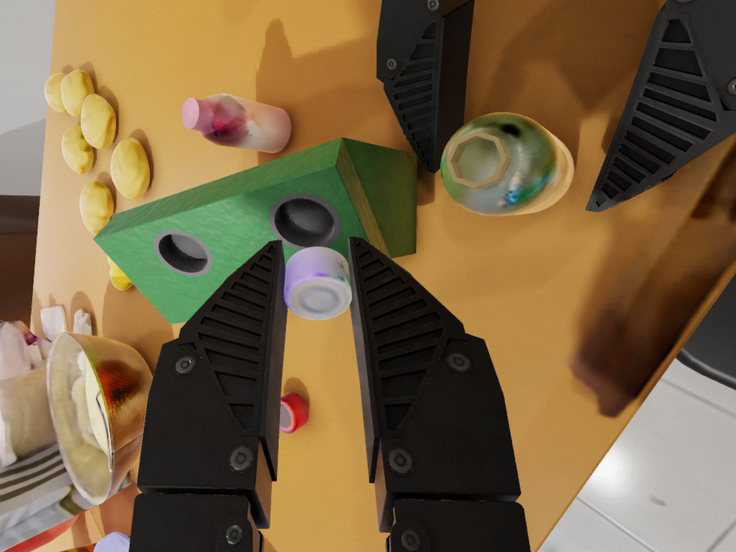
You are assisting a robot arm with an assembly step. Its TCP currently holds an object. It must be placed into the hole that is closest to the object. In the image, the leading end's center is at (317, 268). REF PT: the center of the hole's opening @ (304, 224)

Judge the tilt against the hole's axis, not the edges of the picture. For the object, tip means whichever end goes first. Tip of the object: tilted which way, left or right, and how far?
9° to the left

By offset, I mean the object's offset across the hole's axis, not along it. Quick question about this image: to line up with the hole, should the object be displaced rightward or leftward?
It should be displaced leftward.

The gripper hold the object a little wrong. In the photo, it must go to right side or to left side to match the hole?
Left side

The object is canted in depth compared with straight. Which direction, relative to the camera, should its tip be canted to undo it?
Toward the camera

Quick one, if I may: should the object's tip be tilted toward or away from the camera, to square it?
Toward

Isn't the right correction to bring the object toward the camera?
No

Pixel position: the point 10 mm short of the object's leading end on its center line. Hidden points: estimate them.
(317, 288)

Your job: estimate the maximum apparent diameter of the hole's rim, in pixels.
61

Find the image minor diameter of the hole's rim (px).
47

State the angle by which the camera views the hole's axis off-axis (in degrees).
39

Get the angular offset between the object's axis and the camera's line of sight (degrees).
44

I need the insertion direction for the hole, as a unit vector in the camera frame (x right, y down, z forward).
[0.21, -0.63, 0.75]

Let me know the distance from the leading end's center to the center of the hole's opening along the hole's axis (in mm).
26

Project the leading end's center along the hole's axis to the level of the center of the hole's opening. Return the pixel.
(326, 225)
